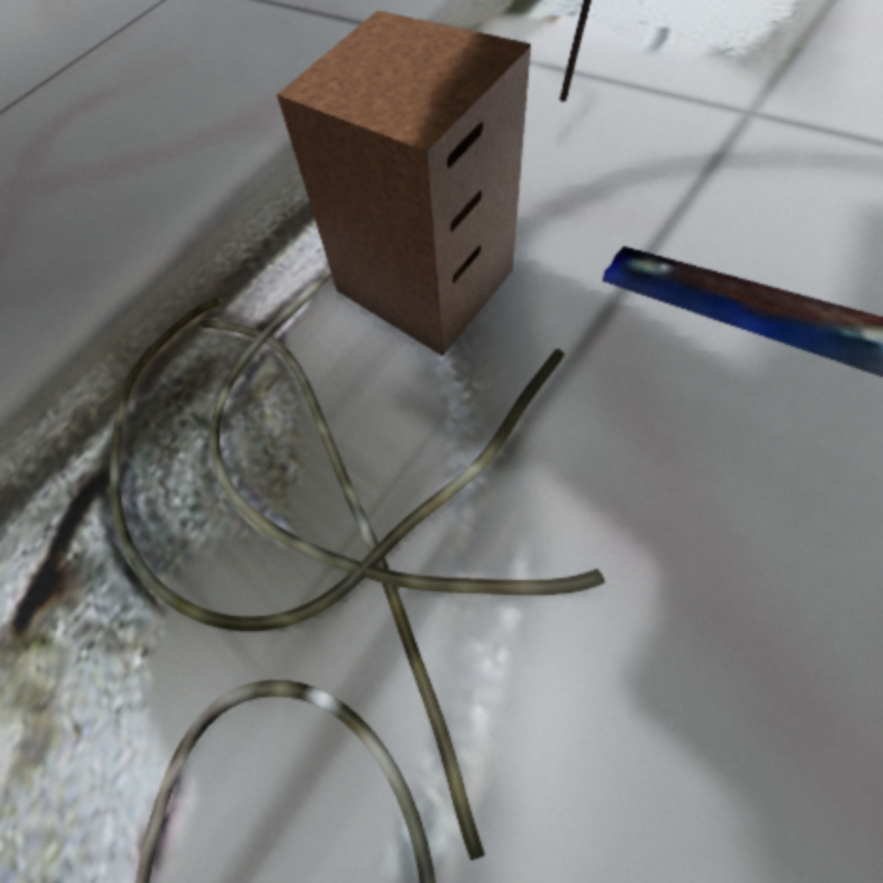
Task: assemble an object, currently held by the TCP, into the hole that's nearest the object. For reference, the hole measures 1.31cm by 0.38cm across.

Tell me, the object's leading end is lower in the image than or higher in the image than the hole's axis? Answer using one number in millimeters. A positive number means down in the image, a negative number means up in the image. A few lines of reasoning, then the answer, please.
Leading end at (611, 262), hole at (466, 211)
Gap along the axis ≈ 32.1 mm
Pushed straight in, it lands at (471, 204)
Its miss has a component of 8.5 px up in the image
Scale that way ≈ 4.29 px/mm
Offset = 8.5 / 4.29 = 2.0 mm
Answer: -2.0
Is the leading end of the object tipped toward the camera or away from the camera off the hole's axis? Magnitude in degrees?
away, 7°
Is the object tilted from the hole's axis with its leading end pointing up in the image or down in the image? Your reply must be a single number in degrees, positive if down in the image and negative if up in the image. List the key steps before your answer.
Leading end at (611, 262)
30 mm back along its center line: (801, 320)
If it were straight, that would be at (792, 338)
The difference has a component of 19.9 px up in the image
At about 6.08 px/mm, that's 19.9 / 6.08 = 3.3 mm
Its back end leans asin(3.3 / 30) = 6° that way, so its leading end points down in the image
Answer: 6
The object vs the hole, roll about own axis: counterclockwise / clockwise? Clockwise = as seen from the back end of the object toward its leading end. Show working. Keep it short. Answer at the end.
Across its leading end, its midline runs from (610, 268) to (612, 256)
Matched to the hole, that would run from (611, 267) to (611, 258)
So it's rolled about 15° clockwise
Answer: clockwise
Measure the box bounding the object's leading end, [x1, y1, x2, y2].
[598, 246, 624, 279]
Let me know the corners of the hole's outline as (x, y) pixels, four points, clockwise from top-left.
(481, 188), (481, 199), (450, 234), (449, 223)
